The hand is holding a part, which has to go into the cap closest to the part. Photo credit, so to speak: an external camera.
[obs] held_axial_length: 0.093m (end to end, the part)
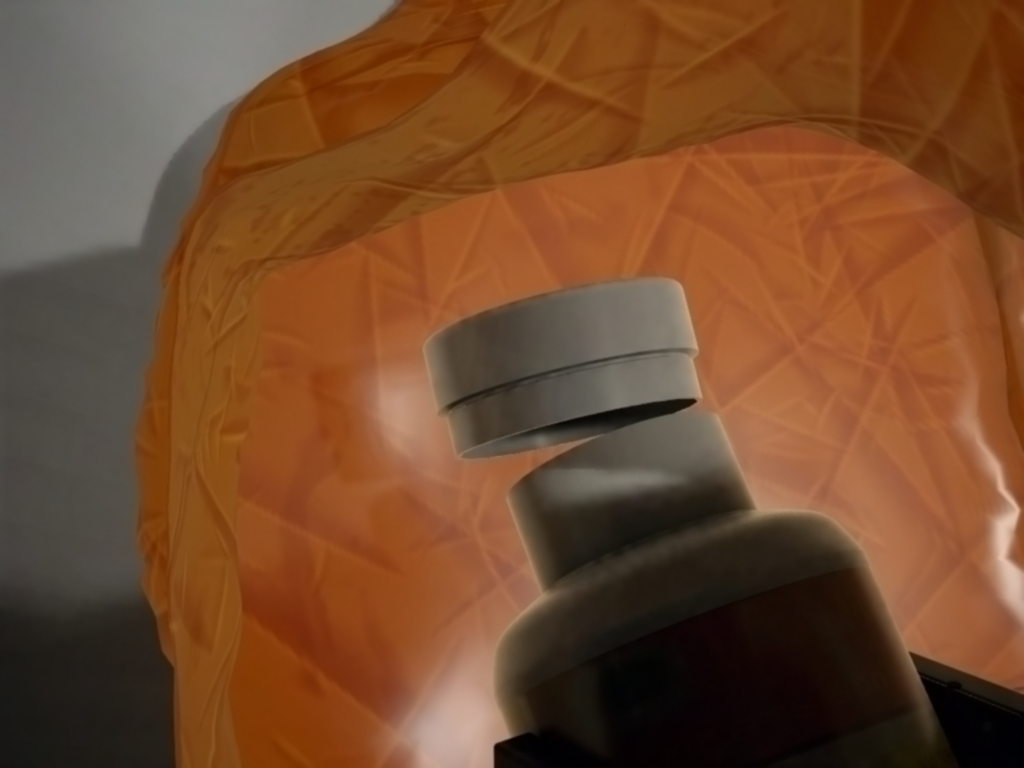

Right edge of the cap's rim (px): (697, 401)
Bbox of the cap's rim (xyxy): [461, 398, 696, 458]
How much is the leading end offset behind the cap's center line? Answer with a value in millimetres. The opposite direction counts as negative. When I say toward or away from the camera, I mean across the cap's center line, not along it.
-3.0
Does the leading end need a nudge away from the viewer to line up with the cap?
Yes
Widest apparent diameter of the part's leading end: 227 px
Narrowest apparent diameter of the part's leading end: 52 px
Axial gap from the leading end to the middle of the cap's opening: 5.8 mm
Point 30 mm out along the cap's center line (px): (627, 631)
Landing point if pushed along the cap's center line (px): (603, 421)
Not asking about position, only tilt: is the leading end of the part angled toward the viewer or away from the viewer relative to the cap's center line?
Away
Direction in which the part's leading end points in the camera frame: [-0.34, -0.89, 0.30]
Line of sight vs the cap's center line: 85 deg
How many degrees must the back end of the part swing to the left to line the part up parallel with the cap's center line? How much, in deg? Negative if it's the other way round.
8
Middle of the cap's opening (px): (578, 429)
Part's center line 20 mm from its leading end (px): (664, 590)
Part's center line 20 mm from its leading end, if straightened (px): (646, 597)
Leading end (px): (613, 460)
